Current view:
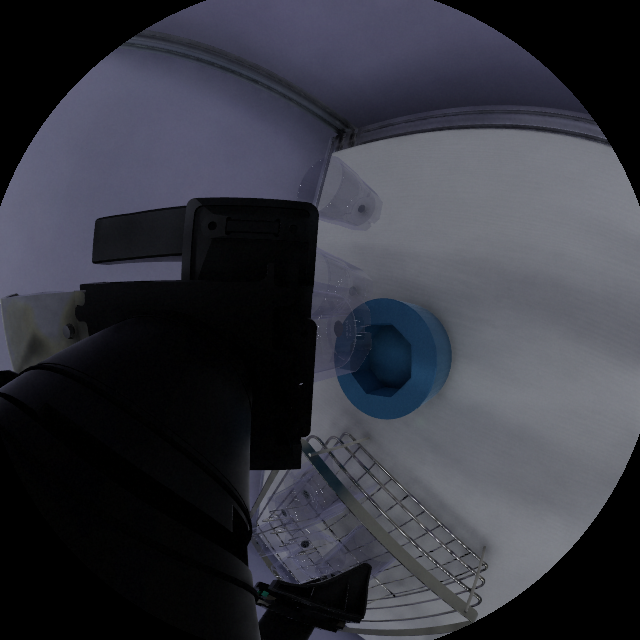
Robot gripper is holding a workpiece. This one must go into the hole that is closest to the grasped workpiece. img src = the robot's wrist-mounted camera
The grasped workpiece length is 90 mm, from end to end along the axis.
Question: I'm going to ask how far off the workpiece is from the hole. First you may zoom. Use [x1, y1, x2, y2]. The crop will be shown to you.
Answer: [270, 210, 500, 440]
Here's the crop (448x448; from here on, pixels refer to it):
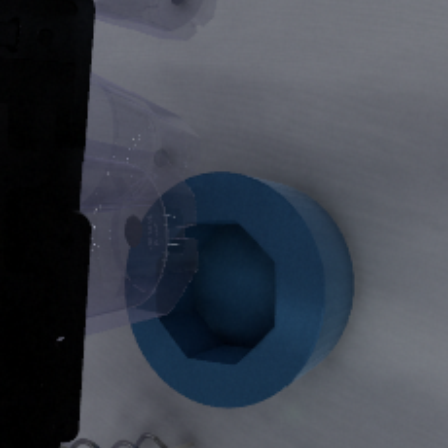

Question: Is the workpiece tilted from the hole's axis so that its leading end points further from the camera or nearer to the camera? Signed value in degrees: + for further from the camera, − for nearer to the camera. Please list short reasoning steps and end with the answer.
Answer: If it were straight, the workpiece would be seen about 41° from end-on
It's seen about 56° from end-on
Its tail end leans 56 - 41 = 15° further from the camera, so its leading end points nearer to the camera
=> -15

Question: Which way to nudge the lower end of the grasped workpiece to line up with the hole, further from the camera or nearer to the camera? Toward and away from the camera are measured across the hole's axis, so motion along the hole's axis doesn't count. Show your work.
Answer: Leading end at [148, 235], hole at [211, 292]
Gap along the axis ≈ 58.7 mm
Pushed straight in, it lands at [224, 235]
Its miss has a component of 17.4 px nearer to the camera
Scale that way ≈ 1.66 px/mm
Offset = 17.4 / 1.66 = 10.5 mm
=> Further

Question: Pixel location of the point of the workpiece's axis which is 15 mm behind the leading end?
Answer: [115, 235]

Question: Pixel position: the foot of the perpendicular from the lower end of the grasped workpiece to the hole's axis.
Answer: [133, 304]
